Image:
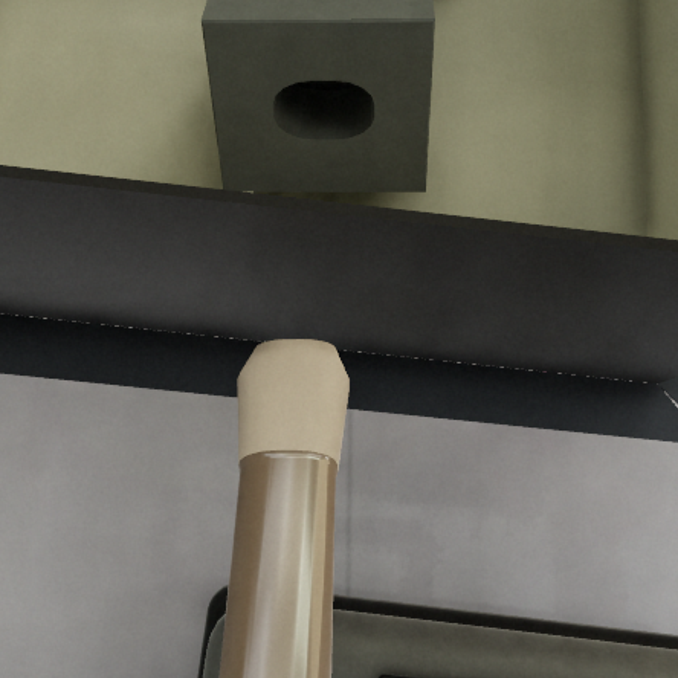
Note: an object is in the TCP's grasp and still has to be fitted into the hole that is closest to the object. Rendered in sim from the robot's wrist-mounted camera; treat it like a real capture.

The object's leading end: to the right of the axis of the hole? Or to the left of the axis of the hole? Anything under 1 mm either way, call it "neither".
Left
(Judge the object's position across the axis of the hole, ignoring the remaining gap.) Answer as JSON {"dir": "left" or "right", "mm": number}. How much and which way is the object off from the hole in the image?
{"dir": "left", "mm": 1.7}
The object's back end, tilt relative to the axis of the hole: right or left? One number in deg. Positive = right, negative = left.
1
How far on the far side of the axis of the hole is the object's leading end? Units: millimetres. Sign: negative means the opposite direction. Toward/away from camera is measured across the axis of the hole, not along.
-6.4
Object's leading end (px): [295, 351]
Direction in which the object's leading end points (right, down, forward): [0.02, -0.62, 0.79]
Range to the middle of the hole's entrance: 19.4 cm
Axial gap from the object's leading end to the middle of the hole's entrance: 72.6 mm
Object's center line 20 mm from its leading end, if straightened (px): [285, 470]
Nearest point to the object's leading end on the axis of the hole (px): [304, 379]
